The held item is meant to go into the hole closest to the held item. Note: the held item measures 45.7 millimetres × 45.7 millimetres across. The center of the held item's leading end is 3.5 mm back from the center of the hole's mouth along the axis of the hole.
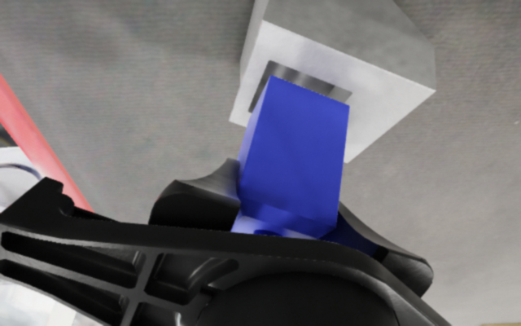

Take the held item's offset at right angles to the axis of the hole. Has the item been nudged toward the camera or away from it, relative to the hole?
Away from it
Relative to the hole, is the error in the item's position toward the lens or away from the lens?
Away from the lens
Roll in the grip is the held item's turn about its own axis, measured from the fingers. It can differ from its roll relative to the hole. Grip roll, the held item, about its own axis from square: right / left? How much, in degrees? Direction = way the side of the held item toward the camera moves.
1° right
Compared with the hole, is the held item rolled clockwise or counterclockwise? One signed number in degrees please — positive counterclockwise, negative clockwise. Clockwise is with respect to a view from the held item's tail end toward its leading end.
-1
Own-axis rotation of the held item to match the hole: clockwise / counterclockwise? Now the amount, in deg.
1° counterclockwise
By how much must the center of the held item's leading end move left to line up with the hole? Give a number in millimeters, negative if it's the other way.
1
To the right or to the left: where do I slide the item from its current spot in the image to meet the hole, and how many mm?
To the left, 1 mm
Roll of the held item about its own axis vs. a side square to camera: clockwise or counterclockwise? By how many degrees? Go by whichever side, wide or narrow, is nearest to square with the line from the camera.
15° clockwise
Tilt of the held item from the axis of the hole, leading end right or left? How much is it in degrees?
0°
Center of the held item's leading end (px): (295, 111)
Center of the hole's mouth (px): (295, 103)
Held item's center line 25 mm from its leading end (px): (287, 147)
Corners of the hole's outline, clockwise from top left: (269, 59), (353, 92), (315, 136), (247, 111)
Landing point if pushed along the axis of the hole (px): (296, 106)
